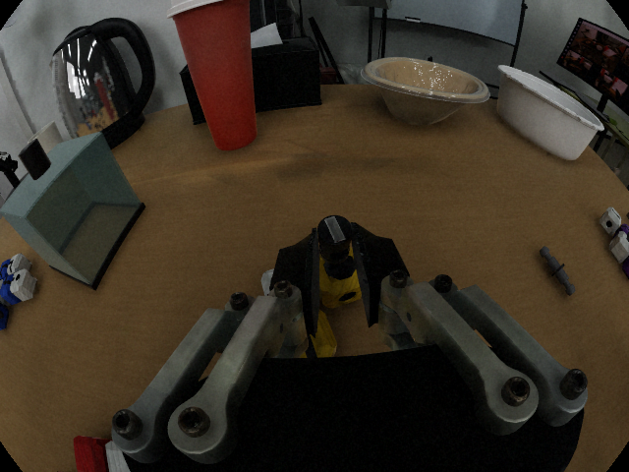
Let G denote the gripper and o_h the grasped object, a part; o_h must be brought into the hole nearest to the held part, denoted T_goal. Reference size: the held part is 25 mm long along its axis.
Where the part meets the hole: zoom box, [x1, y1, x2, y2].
[270, 200, 370, 300]
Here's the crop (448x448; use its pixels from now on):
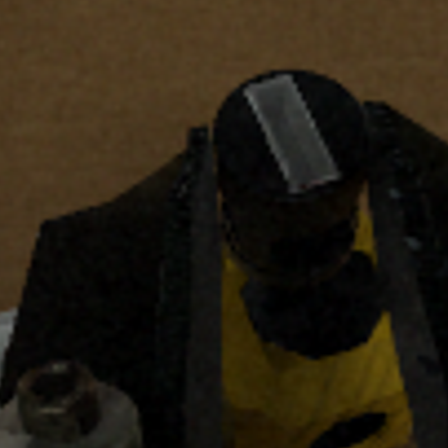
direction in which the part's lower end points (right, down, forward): [0.06, 0.50, 0.86]
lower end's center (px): (289, 234)
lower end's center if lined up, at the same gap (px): (317, 270)
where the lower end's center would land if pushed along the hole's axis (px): (288, 259)
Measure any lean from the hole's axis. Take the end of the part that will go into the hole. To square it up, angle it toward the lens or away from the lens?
Toward the lens
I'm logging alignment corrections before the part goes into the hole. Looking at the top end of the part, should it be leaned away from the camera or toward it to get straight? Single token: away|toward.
away
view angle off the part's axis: 26 degrees
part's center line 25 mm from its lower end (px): (291, 132)
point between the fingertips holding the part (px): (290, 138)
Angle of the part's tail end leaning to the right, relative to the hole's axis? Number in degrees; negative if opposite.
0
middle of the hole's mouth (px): (315, 294)
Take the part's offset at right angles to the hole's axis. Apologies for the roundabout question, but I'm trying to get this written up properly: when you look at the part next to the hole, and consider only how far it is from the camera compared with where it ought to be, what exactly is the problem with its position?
It's too far from the camera
